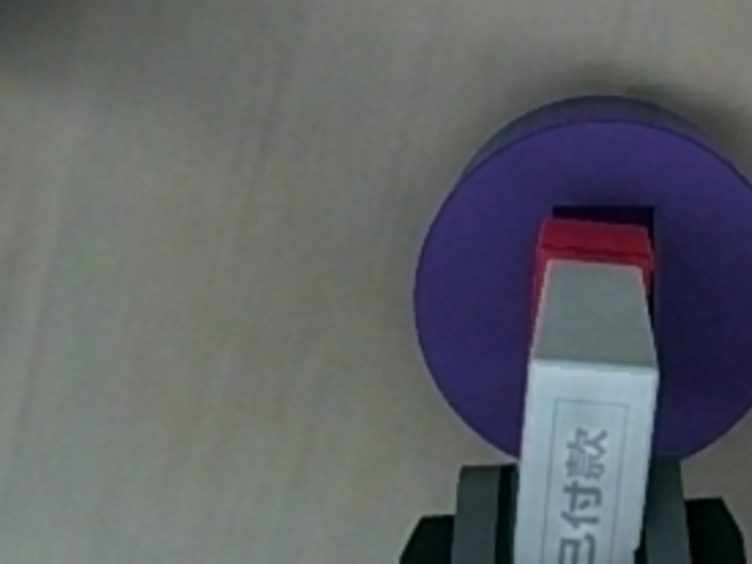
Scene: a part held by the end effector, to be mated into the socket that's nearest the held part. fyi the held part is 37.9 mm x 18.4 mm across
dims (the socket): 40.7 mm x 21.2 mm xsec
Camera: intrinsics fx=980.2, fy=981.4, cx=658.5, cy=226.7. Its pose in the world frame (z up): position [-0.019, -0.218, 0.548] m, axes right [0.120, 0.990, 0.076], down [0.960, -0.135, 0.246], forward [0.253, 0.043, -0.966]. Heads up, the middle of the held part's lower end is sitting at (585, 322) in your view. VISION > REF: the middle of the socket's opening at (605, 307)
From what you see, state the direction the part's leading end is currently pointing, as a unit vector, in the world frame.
[0.03, 0.01, -1.00]
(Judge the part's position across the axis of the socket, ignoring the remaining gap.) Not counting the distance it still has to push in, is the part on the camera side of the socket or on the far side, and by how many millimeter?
On the camera side, 2.0 mm.
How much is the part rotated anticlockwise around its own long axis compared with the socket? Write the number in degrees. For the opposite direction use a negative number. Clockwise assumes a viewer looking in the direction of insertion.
-6
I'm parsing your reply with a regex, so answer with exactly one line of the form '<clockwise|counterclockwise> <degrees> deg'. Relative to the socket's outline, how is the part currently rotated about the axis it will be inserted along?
clockwise 6 deg
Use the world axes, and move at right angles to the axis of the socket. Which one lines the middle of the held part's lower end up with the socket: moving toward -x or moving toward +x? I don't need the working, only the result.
+x
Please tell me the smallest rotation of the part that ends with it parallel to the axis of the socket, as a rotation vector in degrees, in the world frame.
[0, 2, 0]
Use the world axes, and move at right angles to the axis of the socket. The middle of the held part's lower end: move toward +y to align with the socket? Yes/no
Yes
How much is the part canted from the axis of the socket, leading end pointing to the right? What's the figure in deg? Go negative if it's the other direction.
1
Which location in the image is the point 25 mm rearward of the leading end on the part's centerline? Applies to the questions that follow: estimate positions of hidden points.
(584, 373)
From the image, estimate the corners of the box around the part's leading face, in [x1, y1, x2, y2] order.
[526, 216, 647, 423]
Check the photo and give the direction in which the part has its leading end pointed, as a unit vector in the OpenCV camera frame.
[-0.06, -0.22, 0.97]
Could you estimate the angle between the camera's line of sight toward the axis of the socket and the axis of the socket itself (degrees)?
19 deg
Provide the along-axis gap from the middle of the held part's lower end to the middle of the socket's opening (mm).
13.9 mm
